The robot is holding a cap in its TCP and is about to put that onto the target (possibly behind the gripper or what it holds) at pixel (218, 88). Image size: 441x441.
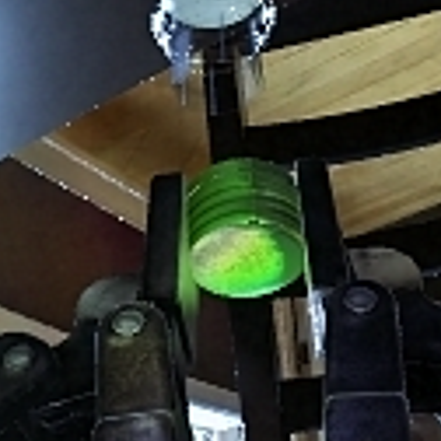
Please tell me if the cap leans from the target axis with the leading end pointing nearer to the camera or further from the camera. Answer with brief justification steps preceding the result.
If it were straight, the cap would be seen about 60° from end-on
It's seen about 49° from end-on
Its back end leans 60 - 49 = 11° nearer to the camera, so its leading end points further from the camera
Final answer: further
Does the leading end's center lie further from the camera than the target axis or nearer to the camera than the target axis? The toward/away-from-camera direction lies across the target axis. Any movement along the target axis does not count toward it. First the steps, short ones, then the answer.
Leading end at [241, 199], target at [218, 88]
Gap along the axis ≈ 21.1 mm
Pushed straight on, it lands at [234, 120]
Its miss has a component of 33.3 px further from the camera
Scale that way ≈ 2.69 px/mm
Offset = 33.3 / 2.69 = 12.4 mm
Final answer: further
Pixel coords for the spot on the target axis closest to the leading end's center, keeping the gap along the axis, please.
[225, 169]
